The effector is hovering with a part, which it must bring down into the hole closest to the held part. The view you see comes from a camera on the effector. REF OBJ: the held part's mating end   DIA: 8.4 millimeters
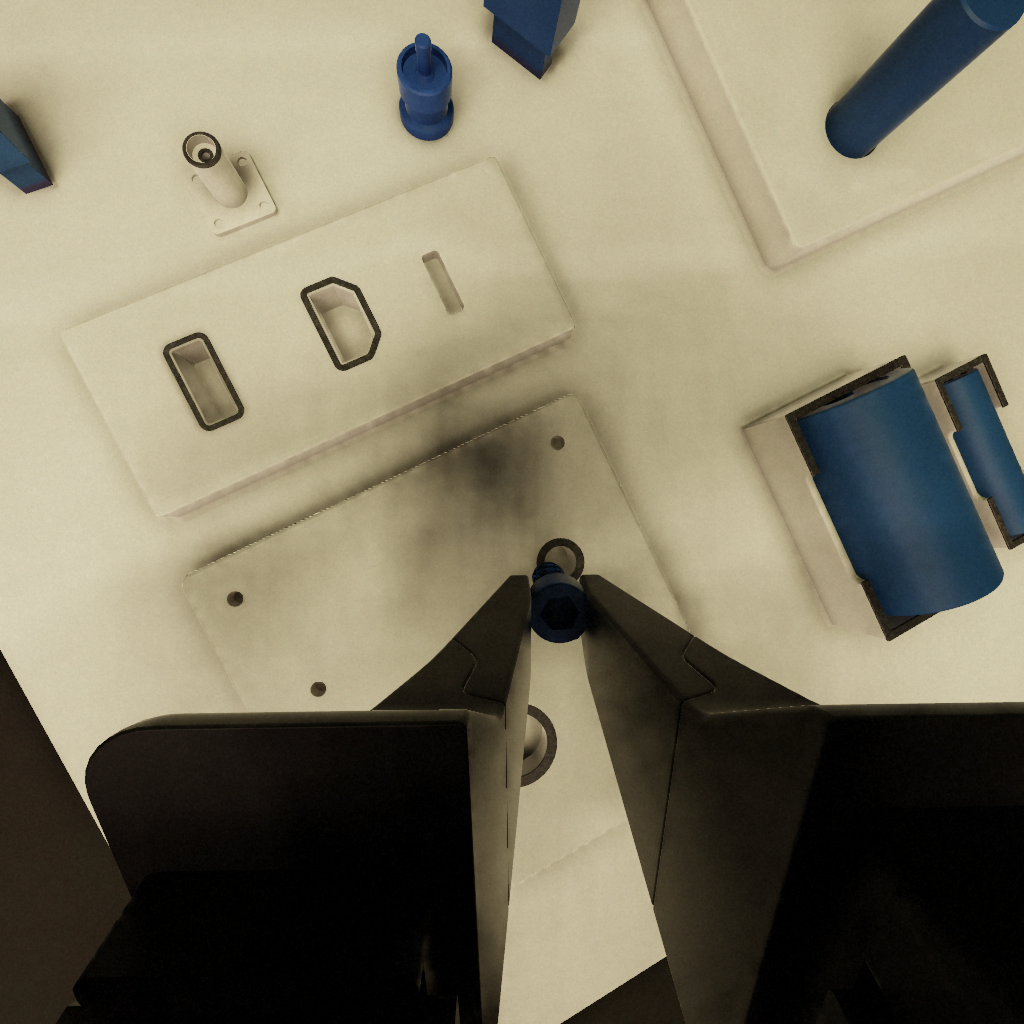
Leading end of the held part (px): [547, 576]
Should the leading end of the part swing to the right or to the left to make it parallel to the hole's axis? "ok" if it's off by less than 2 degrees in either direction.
Left
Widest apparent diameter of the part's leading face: 32 px
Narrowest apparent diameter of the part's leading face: 31 px
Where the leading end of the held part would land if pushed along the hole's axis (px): [545, 575]
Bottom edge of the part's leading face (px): [547, 592]
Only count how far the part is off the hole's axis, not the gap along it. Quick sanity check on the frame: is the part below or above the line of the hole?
Below
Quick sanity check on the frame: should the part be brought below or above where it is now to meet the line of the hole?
Above
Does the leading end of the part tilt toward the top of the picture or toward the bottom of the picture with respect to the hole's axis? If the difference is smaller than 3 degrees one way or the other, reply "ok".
Up
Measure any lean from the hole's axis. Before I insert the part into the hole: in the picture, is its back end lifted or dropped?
Dropped
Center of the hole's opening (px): [560, 562]
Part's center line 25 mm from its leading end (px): [557, 606]
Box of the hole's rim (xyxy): [544, 546, 576, 578]
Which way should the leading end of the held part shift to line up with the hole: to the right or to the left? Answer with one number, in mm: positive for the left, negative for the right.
-4
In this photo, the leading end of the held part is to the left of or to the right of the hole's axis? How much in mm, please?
Left, 4 mm
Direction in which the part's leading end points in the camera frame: [0.00, -0.12, 0.99]
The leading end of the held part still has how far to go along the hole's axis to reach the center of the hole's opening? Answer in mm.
Unclear from nearly end-on: about 0 to 10 mm. A side view would settle it.
